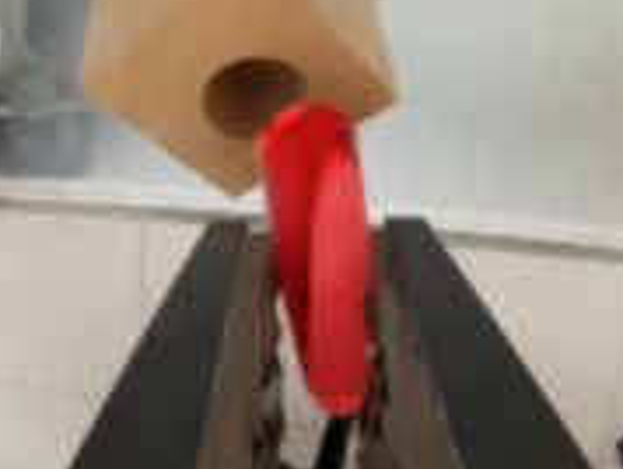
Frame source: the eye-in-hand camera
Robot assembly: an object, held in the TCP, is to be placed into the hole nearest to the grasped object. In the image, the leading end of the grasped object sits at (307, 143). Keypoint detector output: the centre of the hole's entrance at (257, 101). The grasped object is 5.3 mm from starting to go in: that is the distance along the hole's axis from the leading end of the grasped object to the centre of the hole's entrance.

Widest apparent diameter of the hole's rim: 111 px
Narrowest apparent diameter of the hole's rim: 83 px
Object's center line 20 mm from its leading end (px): (326, 290)
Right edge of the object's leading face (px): (357, 138)
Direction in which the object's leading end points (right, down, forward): [-0.09, -0.82, 0.57]
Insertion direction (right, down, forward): [-0.08, -0.83, 0.56]
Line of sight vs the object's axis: 43 deg
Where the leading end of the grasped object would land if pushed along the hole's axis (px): (303, 111)
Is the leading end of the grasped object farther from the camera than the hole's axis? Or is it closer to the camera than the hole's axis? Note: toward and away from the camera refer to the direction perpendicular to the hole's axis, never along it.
Farther
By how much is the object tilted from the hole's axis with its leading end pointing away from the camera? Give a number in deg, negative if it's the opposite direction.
1
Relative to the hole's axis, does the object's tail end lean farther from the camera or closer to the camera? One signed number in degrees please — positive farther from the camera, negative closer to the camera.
-1
